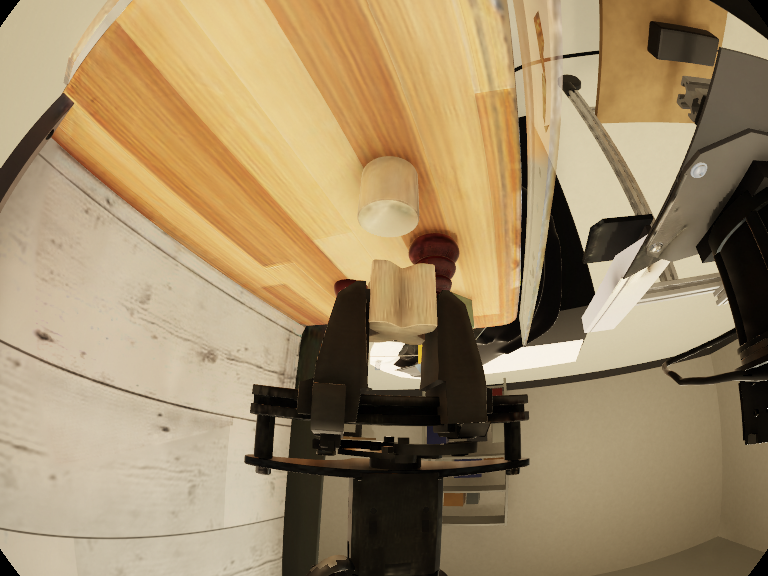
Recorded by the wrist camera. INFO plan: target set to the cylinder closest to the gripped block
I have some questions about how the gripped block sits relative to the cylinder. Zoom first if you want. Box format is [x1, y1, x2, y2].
[300, 140, 510, 350]
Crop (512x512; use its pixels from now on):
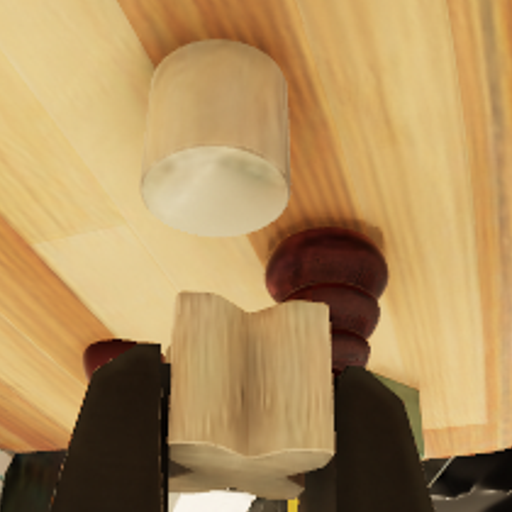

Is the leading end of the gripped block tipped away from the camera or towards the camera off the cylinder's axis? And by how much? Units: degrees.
0 degrees

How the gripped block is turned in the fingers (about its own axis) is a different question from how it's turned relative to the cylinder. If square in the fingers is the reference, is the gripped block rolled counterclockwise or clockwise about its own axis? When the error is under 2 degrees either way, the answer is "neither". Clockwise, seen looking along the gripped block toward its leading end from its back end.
neither

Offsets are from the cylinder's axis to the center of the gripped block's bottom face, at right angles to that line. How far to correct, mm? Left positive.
5 mm

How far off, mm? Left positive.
-5 mm

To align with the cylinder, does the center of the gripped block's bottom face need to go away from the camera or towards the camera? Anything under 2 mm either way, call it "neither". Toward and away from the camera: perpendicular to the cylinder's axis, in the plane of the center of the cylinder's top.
Away
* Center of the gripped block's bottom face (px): (241, 333)
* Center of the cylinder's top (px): (215, 195)
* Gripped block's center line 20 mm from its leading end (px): (240, 448)
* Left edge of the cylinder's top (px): (139, 194)
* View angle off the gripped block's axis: 62 degrees
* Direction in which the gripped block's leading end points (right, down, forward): [0.03, -0.90, 0.44]
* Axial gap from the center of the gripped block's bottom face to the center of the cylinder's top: 32 mm
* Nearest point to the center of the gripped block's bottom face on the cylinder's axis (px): (209, 342)
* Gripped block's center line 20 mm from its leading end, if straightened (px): (239, 447)
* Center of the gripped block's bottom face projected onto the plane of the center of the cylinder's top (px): (243, 184)
